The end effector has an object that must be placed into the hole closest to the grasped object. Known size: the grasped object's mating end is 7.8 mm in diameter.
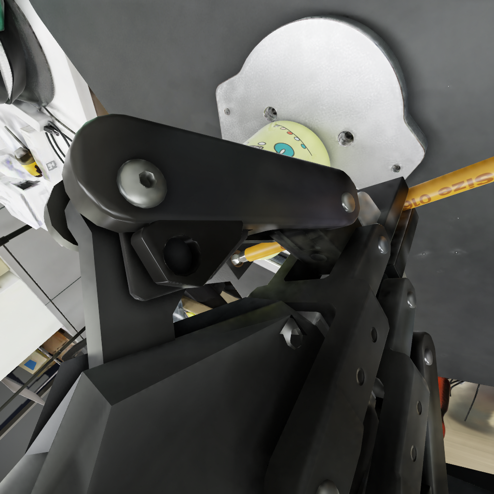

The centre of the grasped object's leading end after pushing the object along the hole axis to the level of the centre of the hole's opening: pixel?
(233, 260)
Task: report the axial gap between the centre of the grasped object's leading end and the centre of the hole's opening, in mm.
0.9
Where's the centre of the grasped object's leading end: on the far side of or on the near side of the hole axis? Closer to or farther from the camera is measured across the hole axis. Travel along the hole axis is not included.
near side
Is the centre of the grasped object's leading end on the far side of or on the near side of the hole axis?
near side
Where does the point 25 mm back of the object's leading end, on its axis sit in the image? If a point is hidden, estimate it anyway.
(267, 248)
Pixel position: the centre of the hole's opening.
(237, 258)
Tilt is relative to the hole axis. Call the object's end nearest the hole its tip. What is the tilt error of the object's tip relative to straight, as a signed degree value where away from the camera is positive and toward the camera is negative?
-9°
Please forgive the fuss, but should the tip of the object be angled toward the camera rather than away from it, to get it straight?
No
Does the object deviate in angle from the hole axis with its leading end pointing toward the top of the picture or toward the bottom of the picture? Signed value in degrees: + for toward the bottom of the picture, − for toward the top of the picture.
+7
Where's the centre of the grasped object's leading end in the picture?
(234, 260)
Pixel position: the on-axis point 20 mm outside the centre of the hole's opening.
(261, 253)
